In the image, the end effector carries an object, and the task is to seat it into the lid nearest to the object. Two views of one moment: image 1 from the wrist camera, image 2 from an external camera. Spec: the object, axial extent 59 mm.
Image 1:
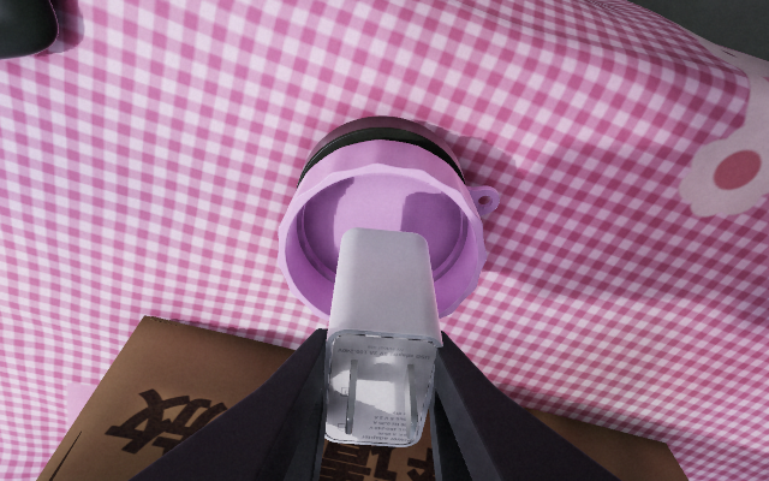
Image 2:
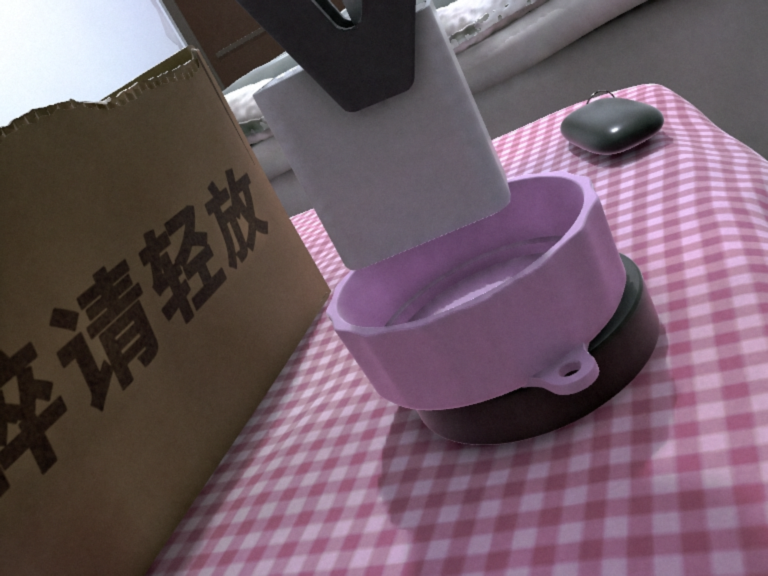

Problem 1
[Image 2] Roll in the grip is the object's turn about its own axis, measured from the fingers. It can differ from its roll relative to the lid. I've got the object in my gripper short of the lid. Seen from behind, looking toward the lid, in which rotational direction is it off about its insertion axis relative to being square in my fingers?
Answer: Clockwise

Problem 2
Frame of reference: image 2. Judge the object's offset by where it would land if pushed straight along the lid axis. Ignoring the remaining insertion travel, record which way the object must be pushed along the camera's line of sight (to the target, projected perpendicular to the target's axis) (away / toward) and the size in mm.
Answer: Toward, 1 mm

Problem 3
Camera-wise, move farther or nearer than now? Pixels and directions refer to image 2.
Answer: Nearer

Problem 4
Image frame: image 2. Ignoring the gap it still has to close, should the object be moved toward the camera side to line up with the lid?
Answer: Yes

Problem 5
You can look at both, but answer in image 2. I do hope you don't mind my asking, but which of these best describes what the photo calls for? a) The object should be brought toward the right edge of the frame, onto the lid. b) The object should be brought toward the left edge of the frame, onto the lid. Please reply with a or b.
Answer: a

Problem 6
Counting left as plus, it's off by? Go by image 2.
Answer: 3 mm

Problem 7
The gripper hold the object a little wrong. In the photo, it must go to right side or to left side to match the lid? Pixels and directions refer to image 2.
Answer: Right side
